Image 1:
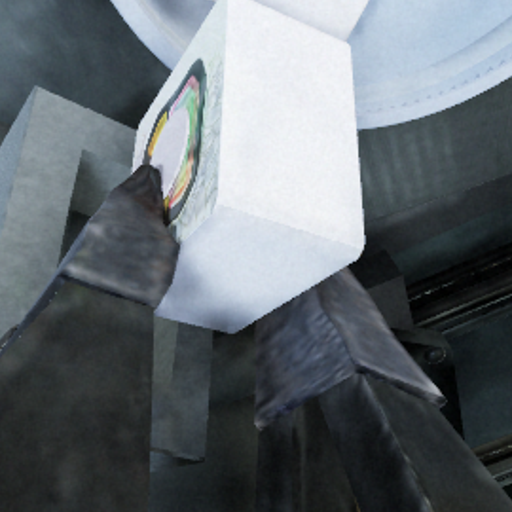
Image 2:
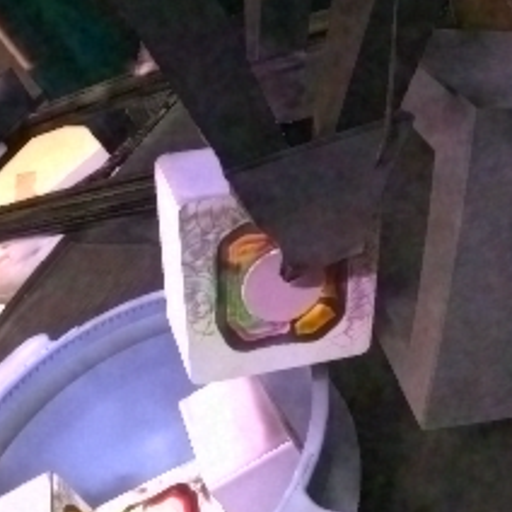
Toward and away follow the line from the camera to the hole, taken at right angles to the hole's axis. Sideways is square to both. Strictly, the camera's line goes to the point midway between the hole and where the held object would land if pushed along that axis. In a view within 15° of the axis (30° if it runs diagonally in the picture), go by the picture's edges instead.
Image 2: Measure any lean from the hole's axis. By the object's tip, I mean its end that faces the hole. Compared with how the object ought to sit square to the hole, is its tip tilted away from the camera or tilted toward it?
Away from the camera
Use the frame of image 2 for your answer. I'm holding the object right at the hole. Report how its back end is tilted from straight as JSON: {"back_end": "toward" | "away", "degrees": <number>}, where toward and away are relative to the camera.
{"back_end": "toward", "degrees": 5}
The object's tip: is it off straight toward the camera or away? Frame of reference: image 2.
Away, by 5°.
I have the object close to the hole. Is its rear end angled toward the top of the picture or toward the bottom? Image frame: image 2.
Bottom
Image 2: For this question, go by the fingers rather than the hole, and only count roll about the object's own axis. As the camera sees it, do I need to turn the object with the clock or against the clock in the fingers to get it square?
with
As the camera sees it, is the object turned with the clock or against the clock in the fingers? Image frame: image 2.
against
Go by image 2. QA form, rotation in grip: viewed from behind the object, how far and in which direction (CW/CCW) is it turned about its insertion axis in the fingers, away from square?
4° CCW
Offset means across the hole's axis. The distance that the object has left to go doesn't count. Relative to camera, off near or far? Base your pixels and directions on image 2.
Far
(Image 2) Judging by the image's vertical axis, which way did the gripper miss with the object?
Down
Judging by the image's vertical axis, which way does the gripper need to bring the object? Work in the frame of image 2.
Up
